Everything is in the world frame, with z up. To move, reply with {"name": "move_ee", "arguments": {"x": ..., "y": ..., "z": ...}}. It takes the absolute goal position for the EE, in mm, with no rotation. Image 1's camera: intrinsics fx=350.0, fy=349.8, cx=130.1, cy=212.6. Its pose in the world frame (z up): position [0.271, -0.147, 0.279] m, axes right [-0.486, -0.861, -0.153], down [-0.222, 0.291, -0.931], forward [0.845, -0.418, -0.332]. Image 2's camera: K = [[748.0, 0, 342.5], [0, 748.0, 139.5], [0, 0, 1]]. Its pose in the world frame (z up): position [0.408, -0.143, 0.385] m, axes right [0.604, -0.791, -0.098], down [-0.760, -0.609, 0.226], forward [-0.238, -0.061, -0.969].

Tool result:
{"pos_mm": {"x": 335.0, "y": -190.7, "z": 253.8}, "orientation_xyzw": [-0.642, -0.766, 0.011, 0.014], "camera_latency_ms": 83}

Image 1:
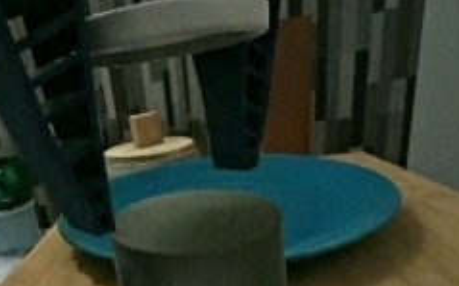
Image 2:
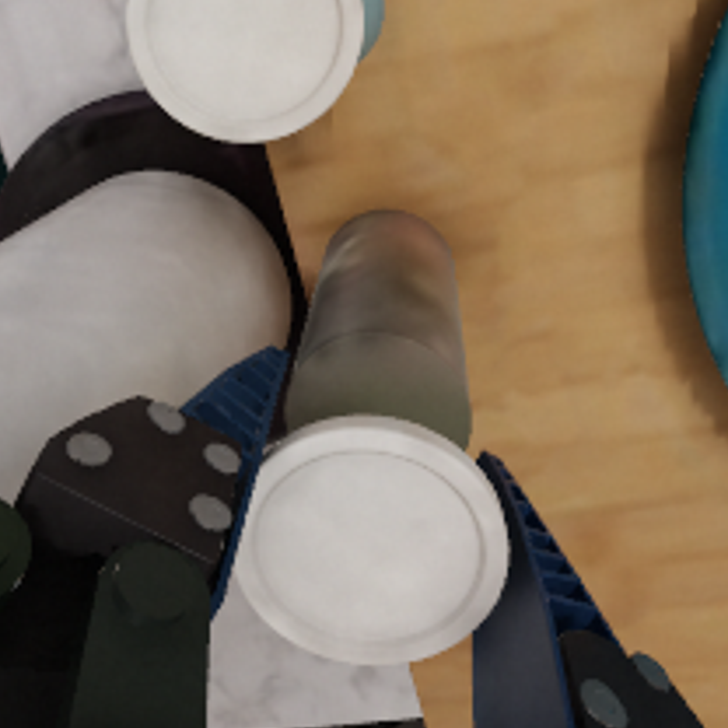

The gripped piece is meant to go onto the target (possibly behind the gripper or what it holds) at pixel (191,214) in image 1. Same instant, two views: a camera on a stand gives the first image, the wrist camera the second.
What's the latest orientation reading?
[-0.642, -0.766, 0.011, 0.014]

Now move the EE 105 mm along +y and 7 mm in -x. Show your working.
Now at {"x": 335.0, "y": -190.7, "z": 253.8}
Move by {"x": -7.0, "y": 105.0, "z": 0.0}
x: 335.0 - 7.0 = 328.0
y: -190.7 + 105.0 = -85.7
z: 253.8 + 0.0 = 253.8
Answer: {"name": "move_ee", "arguments": {"x": 328.0, "y": -85.7, "z": 253.8}}
